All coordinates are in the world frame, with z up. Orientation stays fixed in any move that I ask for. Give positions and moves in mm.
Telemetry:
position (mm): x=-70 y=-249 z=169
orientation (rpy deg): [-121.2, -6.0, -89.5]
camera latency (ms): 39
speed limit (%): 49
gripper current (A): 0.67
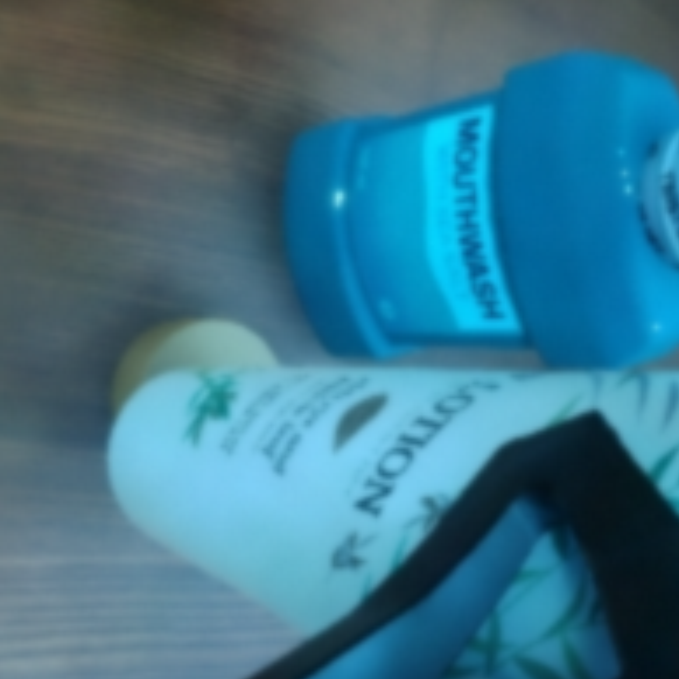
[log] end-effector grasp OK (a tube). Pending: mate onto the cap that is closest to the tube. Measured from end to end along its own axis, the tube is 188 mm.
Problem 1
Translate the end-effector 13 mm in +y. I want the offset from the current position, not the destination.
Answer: x=0 y=13 z=0
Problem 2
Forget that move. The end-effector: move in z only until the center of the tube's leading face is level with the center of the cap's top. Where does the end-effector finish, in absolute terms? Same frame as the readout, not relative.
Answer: x=-70 y=-249 z=162
